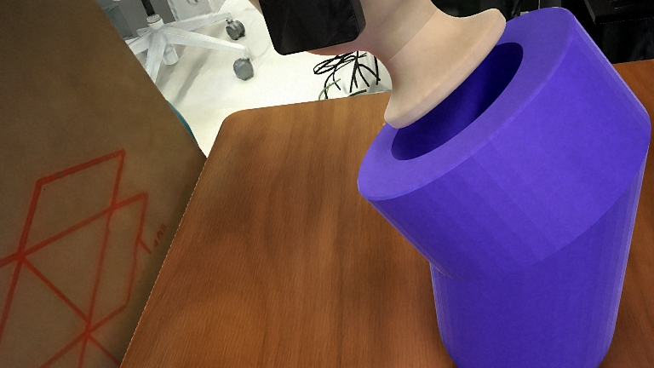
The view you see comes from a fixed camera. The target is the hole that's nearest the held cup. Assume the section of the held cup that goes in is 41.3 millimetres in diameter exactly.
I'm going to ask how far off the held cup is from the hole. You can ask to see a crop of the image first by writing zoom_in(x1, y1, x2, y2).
zoom_in(340, 0, 620, 280)
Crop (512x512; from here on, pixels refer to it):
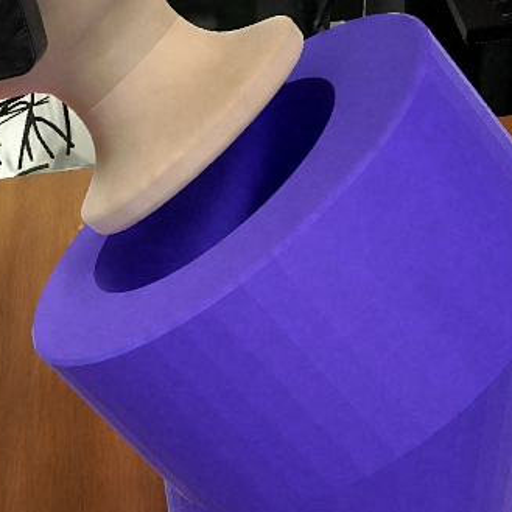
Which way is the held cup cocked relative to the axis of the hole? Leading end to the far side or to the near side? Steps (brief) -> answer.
If it were straight, the held cup would be seen about 74° from end-on
It's seen about 79° from end-on
Its tail end leans 79 - 74 = 5° to the far side, so its leading end points to the near side
Answer: Near side
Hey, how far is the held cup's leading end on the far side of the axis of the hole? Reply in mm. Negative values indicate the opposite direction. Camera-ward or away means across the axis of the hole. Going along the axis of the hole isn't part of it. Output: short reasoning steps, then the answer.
Leading end at [198, 138], hole at [206, 184]
Gap along the axis ≈ 4.3 mm
Pushed straight in, it lands at [216, 159]
Its miss has a component of 12.2 px to the far side
Scale that way ≈ 2.06 px/mm
Offset = 12.2 / 2.06 = 5.9 mm
Answer: +5.9
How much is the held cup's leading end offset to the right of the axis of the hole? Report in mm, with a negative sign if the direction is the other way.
+3.4
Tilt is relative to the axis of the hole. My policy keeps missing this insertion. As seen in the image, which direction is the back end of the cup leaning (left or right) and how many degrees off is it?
Left, 3 degrees
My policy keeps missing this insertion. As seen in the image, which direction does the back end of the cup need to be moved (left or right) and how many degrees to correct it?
Right, 3 degrees
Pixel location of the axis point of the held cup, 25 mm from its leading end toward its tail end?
[81, 18]
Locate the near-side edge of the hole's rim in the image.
[240, 225]
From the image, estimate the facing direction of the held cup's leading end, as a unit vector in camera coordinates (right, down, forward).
[0.72, 0.67, 0.16]
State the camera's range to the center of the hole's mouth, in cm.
15.9 cm
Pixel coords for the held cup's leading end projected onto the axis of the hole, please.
[188, 163]
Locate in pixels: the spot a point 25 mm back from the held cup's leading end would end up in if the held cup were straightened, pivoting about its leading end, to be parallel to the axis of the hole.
[88, 13]
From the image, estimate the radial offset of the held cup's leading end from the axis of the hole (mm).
6.8 mm
